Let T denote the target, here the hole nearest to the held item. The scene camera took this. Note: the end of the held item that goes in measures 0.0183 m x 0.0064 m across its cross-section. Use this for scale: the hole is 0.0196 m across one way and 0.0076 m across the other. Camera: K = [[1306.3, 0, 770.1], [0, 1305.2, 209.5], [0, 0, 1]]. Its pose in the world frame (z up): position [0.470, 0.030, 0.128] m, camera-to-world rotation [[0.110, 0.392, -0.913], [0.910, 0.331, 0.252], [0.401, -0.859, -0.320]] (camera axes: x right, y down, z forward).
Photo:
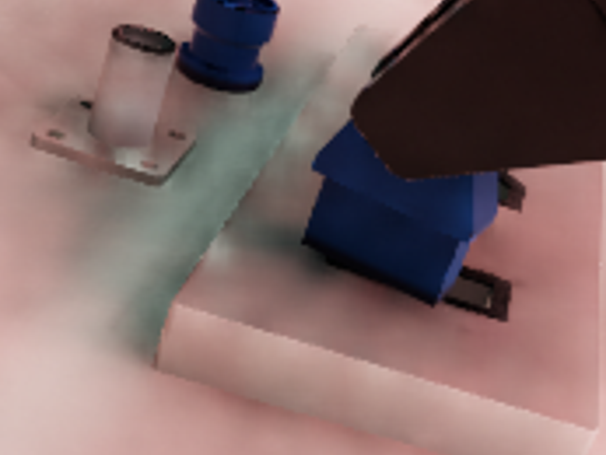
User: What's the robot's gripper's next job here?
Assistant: Twist the held item 15° anticlockwise, as seen from its tail end. Move the held item 5.2 mm to the right and 4.3 mm further from the camera. Then push it straight in.
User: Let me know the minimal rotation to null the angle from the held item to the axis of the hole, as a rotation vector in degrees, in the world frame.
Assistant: [1, 0, 0]
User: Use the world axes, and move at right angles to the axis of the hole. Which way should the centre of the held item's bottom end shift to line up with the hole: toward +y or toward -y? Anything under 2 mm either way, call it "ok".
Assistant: +y
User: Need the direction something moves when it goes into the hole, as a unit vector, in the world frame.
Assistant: [0.00, 0.00, -1.00]
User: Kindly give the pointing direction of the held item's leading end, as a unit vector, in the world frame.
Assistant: [0.00, -0.01, -1.00]
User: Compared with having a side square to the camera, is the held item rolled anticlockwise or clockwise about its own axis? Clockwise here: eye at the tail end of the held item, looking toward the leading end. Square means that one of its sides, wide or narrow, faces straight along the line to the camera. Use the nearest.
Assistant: clockwise
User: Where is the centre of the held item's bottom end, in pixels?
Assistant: (377, 267)
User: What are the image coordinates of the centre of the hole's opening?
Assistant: (420, 272)
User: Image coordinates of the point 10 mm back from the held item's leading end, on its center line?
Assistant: (403, 199)
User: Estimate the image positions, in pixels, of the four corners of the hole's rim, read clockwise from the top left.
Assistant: (351, 236), (495, 283), (490, 309), (340, 261)
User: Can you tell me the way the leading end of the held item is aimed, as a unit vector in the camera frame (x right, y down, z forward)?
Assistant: [-0.41, 0.86, 0.31]
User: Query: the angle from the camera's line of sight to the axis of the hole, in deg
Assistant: 63°
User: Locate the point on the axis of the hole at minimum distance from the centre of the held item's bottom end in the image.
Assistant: (422, 266)
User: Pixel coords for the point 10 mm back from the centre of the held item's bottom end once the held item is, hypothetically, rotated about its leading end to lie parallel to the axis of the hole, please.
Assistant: (402, 198)
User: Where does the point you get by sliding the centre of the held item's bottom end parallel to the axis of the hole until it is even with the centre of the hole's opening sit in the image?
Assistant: (375, 274)
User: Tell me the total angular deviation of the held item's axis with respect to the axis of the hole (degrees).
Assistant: 1°
